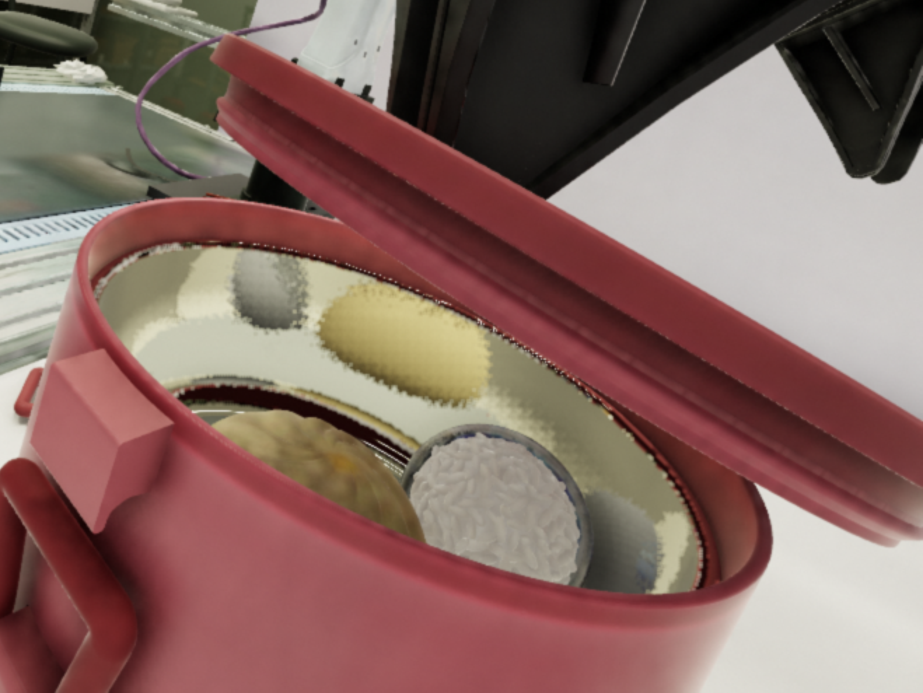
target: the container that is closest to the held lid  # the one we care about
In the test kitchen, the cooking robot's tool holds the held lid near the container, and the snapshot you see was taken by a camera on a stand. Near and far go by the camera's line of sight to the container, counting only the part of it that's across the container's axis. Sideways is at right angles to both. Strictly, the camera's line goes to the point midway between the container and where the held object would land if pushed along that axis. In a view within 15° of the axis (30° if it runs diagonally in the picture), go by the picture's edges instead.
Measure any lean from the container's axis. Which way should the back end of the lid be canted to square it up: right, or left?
It should be canted left.

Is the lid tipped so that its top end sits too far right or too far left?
right

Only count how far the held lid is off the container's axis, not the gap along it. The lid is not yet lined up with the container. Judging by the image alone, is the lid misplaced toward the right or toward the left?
Toward the right

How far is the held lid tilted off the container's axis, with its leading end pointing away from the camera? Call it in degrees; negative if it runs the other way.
-11

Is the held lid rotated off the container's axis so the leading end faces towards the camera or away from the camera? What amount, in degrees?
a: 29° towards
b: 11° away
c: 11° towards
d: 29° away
c

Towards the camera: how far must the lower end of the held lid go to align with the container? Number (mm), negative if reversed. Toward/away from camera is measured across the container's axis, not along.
-6

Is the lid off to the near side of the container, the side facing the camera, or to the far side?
near

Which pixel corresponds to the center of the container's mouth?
(397, 328)

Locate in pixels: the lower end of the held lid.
(498, 285)

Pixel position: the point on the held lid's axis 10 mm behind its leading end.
(526, 243)

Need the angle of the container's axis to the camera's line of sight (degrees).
69

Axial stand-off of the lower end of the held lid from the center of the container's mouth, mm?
20 mm

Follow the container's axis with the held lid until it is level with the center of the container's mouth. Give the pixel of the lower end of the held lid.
(463, 369)

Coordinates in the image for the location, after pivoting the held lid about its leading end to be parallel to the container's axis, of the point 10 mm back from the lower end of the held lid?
(517, 240)

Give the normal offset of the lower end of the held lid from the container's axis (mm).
17
